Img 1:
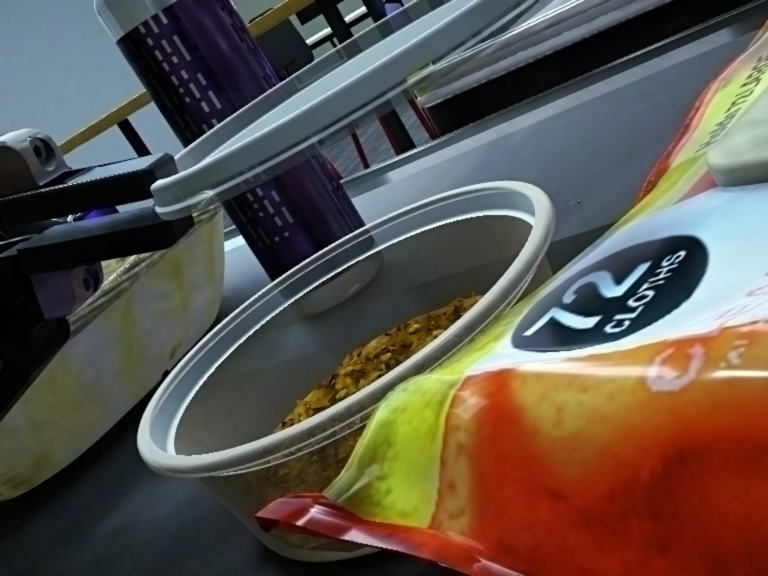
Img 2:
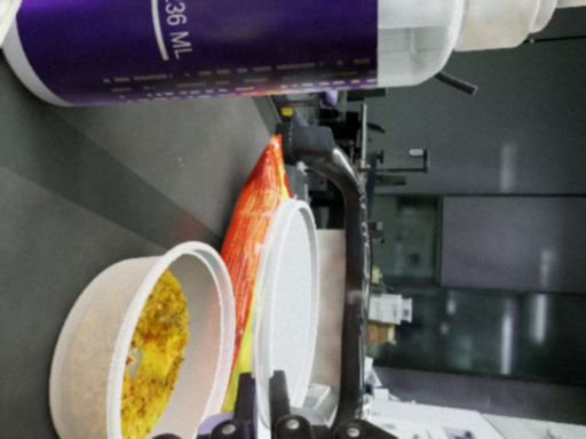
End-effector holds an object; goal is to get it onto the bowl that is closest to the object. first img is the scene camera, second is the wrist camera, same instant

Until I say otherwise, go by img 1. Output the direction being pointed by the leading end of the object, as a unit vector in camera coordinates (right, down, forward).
[0.50, 0.81, 0.31]
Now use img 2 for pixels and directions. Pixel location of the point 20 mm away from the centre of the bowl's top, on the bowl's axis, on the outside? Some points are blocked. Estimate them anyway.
(229, 361)
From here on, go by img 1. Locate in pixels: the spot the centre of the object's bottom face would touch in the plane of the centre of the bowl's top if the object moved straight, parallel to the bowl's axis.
(447, 222)
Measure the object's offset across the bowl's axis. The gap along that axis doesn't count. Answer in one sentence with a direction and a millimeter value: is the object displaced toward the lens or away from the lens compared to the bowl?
It is displaced 12 mm away from the lens.
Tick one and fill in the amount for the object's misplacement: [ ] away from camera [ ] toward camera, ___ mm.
Away from camera, 12 mm
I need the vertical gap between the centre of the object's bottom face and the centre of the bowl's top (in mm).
42
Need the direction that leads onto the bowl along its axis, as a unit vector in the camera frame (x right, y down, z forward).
[0.50, 0.81, 0.31]
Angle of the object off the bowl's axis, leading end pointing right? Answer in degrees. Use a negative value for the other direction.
0.6
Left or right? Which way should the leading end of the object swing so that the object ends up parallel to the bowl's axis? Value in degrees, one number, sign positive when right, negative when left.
-0.6
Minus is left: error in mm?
36 mm
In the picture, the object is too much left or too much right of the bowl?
Too much right
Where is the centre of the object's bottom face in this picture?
(369, 82)
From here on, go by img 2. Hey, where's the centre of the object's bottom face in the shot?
(287, 307)
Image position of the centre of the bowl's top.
(193, 357)
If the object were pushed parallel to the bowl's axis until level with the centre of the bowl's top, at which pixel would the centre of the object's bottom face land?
(218, 302)
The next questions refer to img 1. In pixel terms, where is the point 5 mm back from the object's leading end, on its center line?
(358, 64)
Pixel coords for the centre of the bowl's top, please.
(335, 304)
